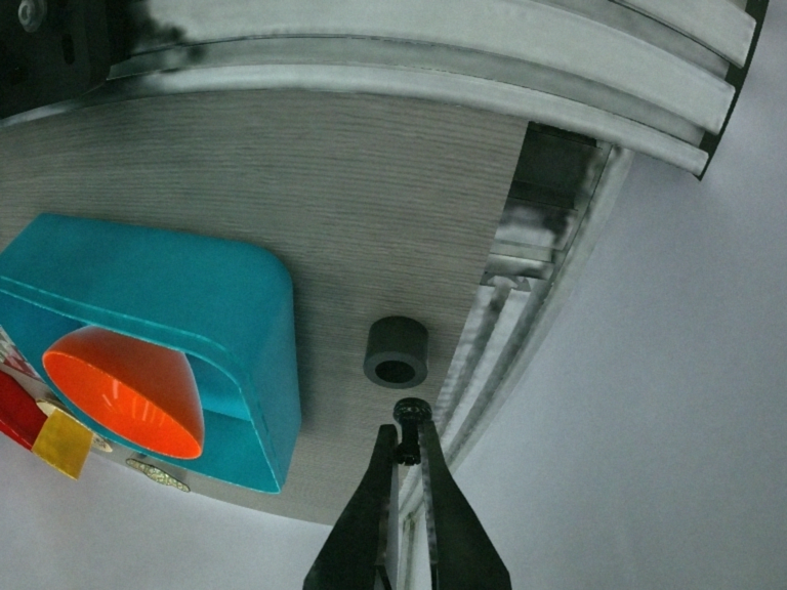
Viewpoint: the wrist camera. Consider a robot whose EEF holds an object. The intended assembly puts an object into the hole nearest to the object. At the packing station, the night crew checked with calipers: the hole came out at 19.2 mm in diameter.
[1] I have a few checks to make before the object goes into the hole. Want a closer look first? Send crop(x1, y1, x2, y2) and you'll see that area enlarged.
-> crop(320, 330, 490, 500)
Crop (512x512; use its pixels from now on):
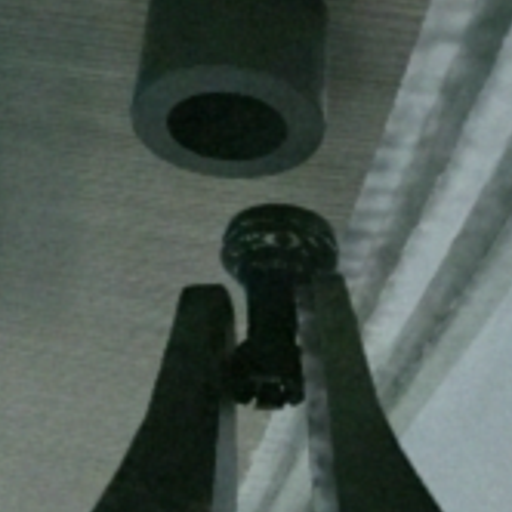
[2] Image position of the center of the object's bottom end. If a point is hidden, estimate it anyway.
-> [281, 235]
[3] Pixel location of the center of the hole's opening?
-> [227, 128]
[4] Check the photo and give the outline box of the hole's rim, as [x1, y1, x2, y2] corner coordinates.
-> [166, 91, 287, 161]
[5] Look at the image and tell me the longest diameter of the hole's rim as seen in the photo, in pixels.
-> 121 px
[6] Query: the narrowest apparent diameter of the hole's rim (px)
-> 68 px
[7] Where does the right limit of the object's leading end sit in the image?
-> [338, 240]
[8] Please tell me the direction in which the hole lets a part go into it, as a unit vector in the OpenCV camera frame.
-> [0.09, -0.69, 0.72]
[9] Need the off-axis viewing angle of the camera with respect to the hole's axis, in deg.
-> 56°
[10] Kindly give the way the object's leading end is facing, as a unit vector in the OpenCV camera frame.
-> [0.11, -0.61, 0.79]
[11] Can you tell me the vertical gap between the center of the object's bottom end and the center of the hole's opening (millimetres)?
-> 17 mm
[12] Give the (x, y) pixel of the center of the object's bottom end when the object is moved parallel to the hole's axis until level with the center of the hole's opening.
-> [287, 142]
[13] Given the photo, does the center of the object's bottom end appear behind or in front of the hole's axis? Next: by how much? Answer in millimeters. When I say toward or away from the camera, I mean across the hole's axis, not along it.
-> behind, 3 mm
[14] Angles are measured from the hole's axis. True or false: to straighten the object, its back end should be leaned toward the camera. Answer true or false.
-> false
